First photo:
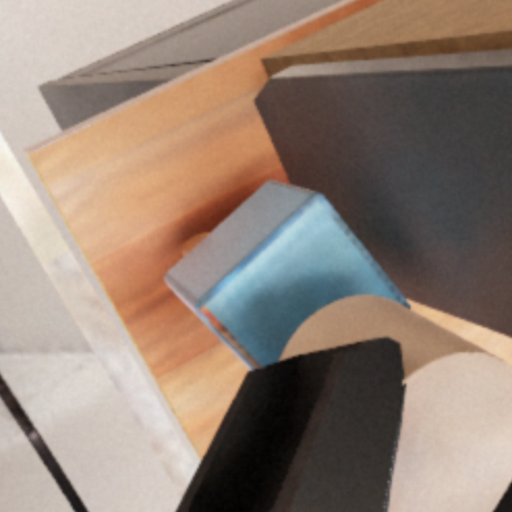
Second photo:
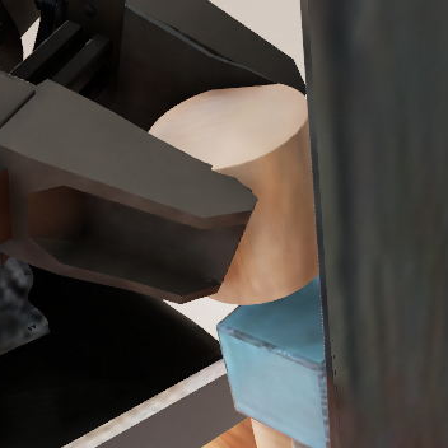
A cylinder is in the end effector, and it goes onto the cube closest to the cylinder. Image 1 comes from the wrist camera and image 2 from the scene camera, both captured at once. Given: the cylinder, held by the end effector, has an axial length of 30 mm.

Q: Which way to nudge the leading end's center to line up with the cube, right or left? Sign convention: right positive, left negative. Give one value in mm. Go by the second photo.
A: 8

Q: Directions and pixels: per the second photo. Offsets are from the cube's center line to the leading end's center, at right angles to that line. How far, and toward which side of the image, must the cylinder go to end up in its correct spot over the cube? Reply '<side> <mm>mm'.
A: right 8mm

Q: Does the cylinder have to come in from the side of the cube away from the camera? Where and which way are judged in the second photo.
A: No

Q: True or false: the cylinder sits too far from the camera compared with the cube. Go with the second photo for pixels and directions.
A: False

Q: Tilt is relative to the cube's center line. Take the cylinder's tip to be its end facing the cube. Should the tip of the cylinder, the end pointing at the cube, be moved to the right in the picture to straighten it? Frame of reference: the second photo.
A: No

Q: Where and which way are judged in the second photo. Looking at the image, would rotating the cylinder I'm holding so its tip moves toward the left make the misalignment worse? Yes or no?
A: No

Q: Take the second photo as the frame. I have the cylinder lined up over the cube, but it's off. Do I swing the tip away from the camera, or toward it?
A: Toward the camera.

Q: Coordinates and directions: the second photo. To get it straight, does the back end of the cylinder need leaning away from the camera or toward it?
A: Away from the camera
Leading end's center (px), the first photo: (354, 379)
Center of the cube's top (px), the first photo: (311, 308)
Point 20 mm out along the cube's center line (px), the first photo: (354, 334)
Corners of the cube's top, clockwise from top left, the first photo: (192, 306), (320, 188), (416, 309), (302, 421)
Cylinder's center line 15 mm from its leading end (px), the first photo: (399, 412)
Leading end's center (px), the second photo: (258, 256)
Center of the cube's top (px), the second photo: (305, 306)
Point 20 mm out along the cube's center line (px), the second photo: (296, 229)
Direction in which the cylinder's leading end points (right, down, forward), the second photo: [0.23, 0.68, 0.70]
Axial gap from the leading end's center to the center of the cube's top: 17 mm
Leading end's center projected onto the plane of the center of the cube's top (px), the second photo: (269, 319)
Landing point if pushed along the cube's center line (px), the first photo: (318, 353)
